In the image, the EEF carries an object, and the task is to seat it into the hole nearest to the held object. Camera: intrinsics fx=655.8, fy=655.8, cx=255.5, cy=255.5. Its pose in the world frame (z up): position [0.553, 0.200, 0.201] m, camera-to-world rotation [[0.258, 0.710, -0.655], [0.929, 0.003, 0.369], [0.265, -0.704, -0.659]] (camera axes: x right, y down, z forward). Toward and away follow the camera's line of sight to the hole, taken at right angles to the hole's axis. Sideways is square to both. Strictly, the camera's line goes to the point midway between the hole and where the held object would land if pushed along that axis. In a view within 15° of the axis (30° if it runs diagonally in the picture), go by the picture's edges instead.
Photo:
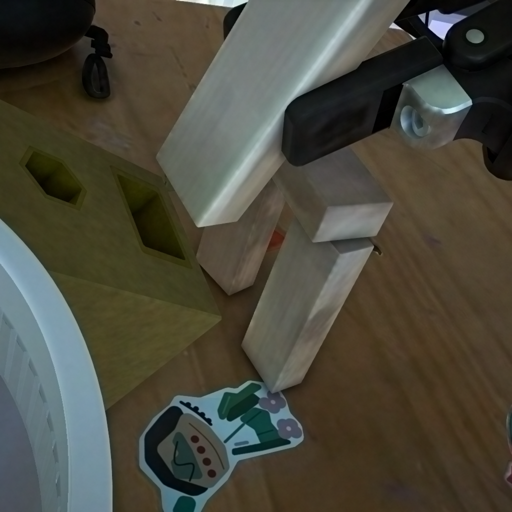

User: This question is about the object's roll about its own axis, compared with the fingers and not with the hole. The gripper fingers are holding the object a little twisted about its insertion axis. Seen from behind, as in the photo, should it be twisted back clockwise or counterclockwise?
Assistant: Clockwise
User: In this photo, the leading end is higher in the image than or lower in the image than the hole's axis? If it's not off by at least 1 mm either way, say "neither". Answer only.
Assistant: Lower
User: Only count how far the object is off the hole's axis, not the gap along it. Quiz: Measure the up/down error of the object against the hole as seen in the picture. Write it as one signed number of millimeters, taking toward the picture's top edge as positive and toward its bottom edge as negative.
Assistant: -2.8 mm
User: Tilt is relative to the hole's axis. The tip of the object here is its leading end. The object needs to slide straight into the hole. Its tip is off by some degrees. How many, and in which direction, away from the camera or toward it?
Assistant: 18 degrees, away from the camera.
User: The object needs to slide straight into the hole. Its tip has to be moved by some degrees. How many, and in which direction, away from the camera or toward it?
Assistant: 18 degrees, toward the camera.
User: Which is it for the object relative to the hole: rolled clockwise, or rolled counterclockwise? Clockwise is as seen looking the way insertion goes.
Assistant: Counterclockwise
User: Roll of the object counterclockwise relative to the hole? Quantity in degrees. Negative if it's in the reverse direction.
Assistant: +12
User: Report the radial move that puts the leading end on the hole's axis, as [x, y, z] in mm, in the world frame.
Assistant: [-2.7, -1.3, 0.8]
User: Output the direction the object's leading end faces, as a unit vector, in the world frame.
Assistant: [-0.14, -0.22, -0.96]
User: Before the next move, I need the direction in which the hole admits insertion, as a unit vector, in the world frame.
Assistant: [0.00, -0.54, -0.84]
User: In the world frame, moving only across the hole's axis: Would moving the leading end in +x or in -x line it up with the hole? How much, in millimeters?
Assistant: 2.7 mm -x
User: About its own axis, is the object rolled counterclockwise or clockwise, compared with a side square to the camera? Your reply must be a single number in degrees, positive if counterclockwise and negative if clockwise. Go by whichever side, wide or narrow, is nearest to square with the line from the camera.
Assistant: -36
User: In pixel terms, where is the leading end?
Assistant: x=196, y=190
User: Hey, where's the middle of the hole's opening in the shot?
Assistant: x=151, y=216
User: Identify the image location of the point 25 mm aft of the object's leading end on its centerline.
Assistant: x=240, y=125
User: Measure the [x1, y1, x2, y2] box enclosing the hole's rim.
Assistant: [115, 173, 186, 260]
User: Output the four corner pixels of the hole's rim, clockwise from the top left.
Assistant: x=115, y=173, x=157, y=191, x=186, y=260, x=143, y=246
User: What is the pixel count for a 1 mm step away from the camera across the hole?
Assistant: 1.5
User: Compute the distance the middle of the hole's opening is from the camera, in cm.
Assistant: 18.8 cm
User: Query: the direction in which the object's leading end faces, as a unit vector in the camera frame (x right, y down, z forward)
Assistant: [-0.50, 0.58, 0.64]
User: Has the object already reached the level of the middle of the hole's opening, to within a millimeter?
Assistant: No
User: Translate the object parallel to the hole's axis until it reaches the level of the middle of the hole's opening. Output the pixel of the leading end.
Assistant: x=156, y=225
